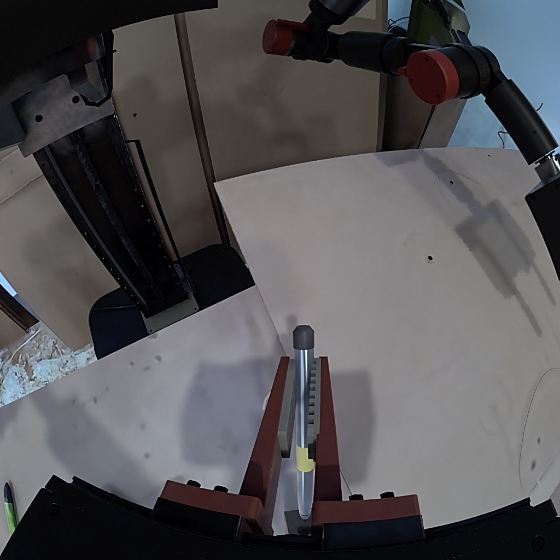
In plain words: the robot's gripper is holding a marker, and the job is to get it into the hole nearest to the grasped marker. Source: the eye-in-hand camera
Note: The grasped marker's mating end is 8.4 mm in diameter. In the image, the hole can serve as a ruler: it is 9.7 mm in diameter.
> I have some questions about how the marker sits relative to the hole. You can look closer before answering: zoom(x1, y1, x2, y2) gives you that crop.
zoom(280, 460, 380, 560)
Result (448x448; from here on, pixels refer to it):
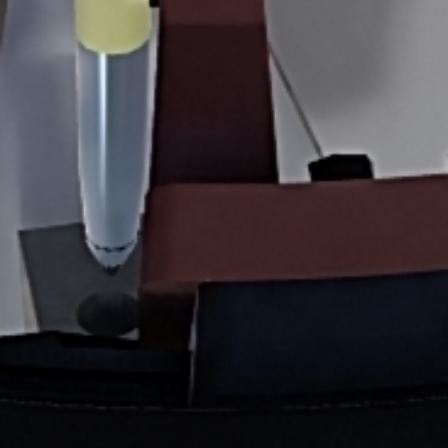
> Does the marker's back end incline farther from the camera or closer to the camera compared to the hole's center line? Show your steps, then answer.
If it were straight, the marker would be seen about 40° from end-on
It's seen about 36° from end-on
Its back end leans 40 - 36 = 4° closer to the camera, so its leading end points farther from the camera
So: Closer
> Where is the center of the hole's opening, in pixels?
(109, 314)
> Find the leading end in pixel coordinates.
(111, 270)
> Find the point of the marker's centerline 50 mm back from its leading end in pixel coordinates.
(112, 38)
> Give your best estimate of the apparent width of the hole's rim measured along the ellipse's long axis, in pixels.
69 px
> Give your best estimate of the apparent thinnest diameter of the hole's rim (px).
47 px
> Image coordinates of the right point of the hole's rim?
(144, 312)
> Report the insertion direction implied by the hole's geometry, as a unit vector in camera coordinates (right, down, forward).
[0.05, 1.00, 0.00]
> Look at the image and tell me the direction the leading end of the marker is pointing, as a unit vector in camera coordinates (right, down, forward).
[0.04, 1.00, 0.08]
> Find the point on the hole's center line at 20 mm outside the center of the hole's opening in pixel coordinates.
(108, 231)
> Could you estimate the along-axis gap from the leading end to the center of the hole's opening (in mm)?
11.0 mm
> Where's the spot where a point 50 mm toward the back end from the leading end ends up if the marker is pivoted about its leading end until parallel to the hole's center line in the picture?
(106, 17)
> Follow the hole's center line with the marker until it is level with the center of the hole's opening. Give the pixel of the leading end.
(112, 314)
